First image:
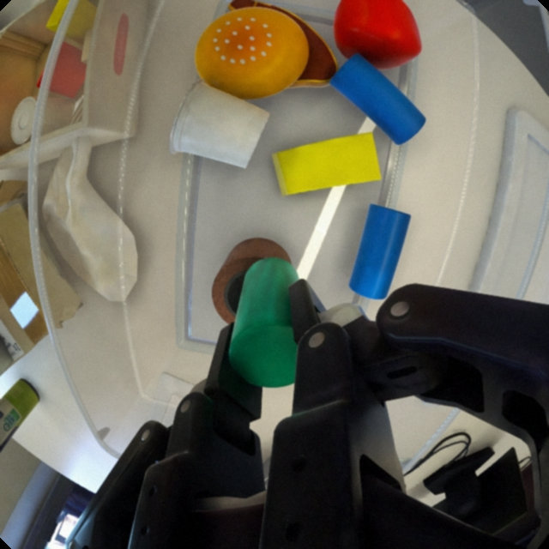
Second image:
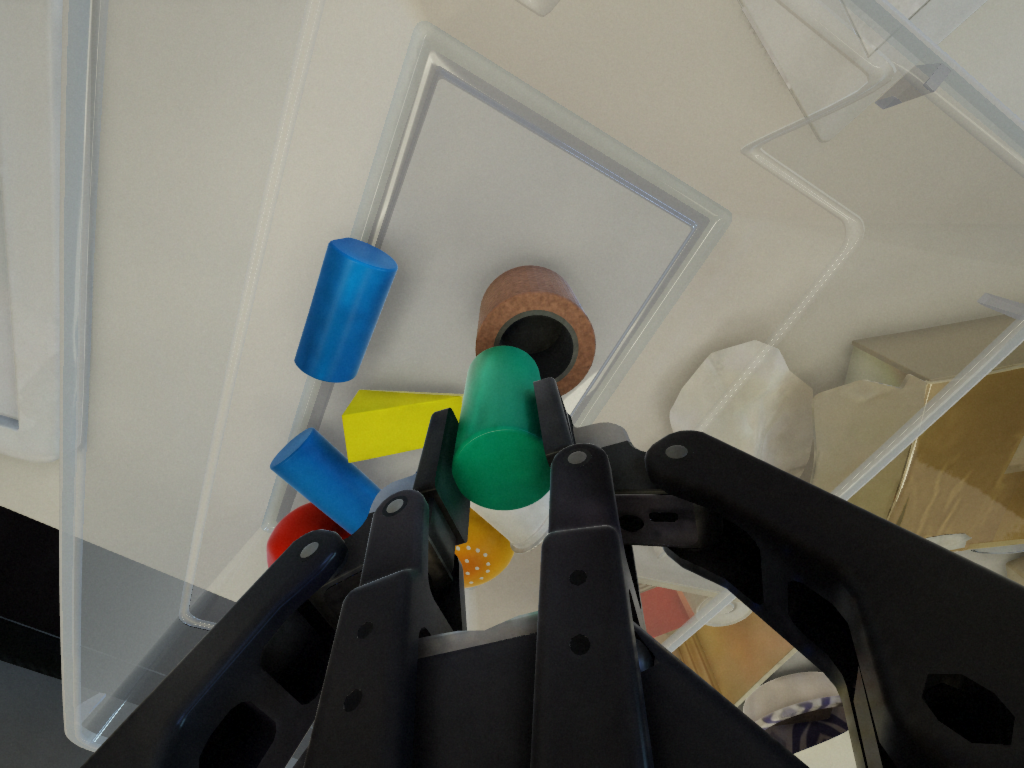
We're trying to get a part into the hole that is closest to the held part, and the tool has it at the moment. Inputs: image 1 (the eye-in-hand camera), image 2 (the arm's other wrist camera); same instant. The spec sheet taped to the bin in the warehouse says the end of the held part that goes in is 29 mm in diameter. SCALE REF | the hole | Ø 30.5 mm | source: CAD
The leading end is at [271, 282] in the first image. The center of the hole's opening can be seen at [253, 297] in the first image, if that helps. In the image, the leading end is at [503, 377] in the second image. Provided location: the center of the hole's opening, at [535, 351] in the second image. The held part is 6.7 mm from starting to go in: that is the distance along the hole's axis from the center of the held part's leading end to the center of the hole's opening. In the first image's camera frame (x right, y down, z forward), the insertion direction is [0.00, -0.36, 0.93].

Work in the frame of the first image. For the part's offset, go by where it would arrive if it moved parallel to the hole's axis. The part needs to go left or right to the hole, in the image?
Left

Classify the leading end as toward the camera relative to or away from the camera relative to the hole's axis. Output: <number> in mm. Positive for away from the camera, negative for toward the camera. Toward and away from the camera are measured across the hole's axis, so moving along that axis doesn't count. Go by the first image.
-13.0

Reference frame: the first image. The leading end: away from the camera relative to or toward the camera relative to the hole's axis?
toward

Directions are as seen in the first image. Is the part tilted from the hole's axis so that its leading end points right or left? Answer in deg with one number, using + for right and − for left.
-1

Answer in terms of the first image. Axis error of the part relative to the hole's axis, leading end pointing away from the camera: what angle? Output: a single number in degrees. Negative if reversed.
-1

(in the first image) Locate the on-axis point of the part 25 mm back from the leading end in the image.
[271, 305]

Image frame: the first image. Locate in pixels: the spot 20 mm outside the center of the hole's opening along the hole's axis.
[251, 315]

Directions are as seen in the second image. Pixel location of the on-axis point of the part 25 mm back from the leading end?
[503, 409]

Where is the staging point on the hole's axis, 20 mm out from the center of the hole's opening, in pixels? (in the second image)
[540, 373]

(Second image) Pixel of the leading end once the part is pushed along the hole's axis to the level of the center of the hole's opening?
[503, 370]

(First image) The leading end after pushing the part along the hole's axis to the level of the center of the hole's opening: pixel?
[271, 278]

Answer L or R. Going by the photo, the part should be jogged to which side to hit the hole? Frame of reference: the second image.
R

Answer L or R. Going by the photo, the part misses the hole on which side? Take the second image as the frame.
L

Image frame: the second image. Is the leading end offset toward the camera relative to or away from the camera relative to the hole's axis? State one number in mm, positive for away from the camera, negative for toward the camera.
6.9

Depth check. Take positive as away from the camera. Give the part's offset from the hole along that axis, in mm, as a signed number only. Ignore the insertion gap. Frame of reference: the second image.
+6.9
